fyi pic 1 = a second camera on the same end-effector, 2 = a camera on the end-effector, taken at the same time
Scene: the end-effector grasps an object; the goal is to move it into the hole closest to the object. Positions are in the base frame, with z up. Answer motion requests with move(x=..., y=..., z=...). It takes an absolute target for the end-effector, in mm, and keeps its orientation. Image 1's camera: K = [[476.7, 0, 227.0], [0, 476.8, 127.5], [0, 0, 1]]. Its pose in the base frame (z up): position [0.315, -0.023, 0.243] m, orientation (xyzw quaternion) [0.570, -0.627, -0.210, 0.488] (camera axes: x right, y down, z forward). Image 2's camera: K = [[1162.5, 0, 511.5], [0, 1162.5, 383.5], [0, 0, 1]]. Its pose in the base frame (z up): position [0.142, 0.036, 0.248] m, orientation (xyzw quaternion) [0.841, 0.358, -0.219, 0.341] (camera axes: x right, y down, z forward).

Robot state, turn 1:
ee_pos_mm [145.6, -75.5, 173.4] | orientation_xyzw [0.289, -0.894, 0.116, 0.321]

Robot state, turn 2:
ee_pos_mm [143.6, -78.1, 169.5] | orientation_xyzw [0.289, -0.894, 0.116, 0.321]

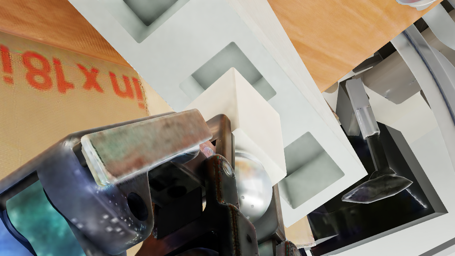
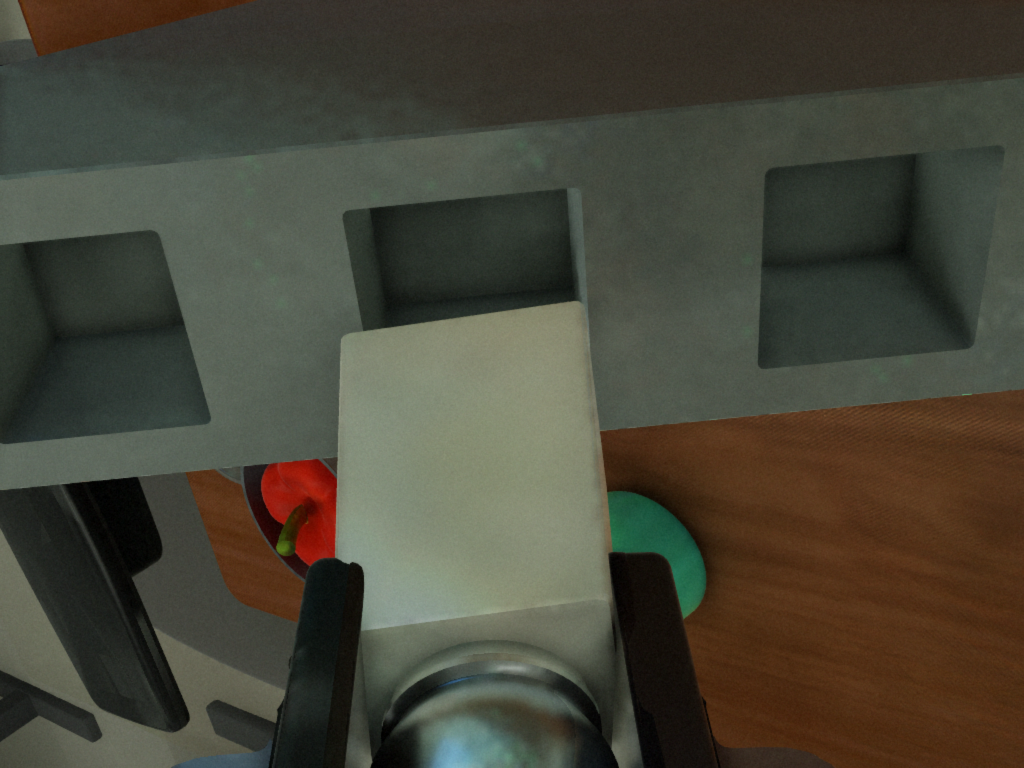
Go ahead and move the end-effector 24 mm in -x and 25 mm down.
move(x=119.6, y=-78.1, z=144.5)
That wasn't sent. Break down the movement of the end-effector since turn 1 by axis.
[-2.0, -2.6, -3.9]
